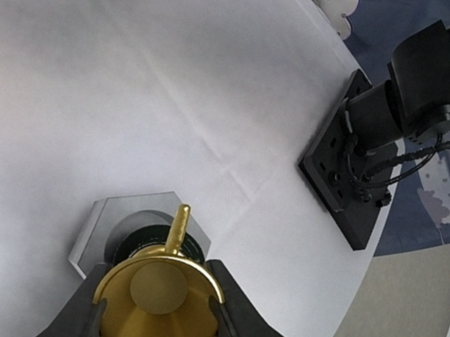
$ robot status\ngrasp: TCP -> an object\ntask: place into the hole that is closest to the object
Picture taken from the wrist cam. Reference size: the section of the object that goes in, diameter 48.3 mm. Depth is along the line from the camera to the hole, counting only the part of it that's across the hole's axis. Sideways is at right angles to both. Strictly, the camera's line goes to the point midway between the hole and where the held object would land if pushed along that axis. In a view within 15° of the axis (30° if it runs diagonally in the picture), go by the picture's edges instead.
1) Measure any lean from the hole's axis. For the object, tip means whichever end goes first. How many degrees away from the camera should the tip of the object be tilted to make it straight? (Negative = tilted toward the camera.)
-24°
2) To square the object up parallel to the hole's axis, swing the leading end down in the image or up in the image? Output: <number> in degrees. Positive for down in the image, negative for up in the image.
+6
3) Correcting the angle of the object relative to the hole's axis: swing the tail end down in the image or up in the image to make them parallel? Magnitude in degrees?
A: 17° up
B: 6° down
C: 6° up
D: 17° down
C
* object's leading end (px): [159, 267]
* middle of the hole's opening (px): [150, 255]
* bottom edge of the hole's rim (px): [139, 299]
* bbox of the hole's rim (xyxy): [104, 210, 192, 299]
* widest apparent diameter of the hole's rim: 90 px
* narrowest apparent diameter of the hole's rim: 87 px
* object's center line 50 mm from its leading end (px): [159, 283]
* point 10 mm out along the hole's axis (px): [157, 256]
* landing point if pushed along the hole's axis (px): [150, 265]
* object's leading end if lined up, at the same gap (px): [159, 256]
